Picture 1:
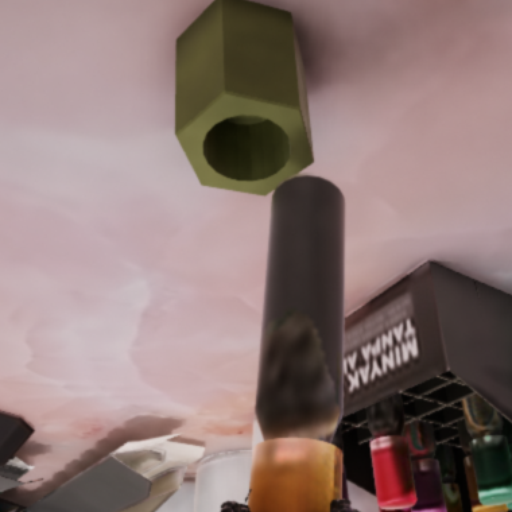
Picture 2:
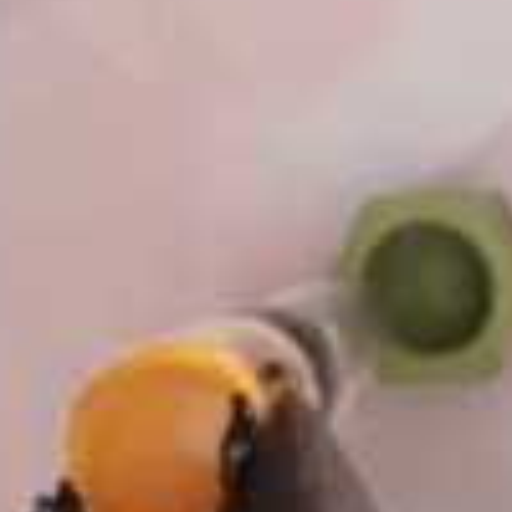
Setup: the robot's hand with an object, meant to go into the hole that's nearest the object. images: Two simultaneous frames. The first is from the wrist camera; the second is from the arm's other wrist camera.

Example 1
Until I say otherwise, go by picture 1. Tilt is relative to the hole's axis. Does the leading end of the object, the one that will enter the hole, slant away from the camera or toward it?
away
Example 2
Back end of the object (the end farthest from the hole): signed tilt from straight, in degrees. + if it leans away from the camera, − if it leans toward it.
-2°
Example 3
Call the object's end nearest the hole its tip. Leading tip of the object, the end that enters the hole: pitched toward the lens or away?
Away
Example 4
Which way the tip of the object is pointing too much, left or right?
It points too much to the right.
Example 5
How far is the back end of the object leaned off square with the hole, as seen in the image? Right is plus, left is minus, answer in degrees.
-7°
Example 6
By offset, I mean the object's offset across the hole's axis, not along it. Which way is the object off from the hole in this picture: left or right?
right
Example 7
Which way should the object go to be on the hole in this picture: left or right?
left
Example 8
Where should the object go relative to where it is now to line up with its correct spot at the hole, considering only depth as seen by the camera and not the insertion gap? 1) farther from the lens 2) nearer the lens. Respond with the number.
1
